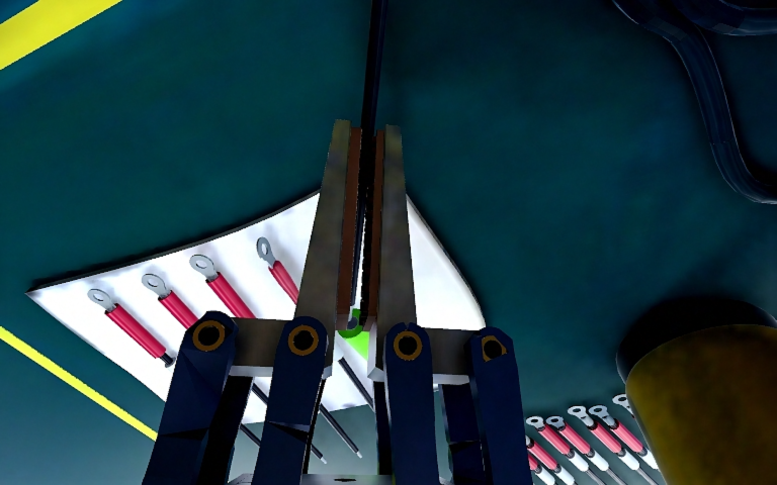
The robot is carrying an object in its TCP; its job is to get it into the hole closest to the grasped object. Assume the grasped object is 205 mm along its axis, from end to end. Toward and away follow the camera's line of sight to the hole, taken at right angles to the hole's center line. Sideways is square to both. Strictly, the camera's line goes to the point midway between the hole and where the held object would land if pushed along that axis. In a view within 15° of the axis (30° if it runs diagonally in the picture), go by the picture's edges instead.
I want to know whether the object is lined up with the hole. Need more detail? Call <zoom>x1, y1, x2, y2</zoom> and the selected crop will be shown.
<zoom>290, 250, 400, 360</zoom>
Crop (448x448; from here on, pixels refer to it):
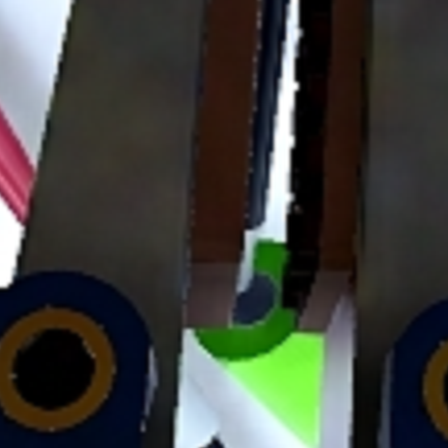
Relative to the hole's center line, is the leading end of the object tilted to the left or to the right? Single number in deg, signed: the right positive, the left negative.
-29
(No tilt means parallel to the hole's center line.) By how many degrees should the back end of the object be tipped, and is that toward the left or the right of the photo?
29°, toward the left.
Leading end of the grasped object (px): x=238, y=283
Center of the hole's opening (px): x=249, y=298
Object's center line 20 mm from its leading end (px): x=252, y=140
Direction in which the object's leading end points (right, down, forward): [-0.13, 0.78, 0.61]
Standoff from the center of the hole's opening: 3 mm
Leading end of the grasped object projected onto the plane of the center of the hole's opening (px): x=250, y=297
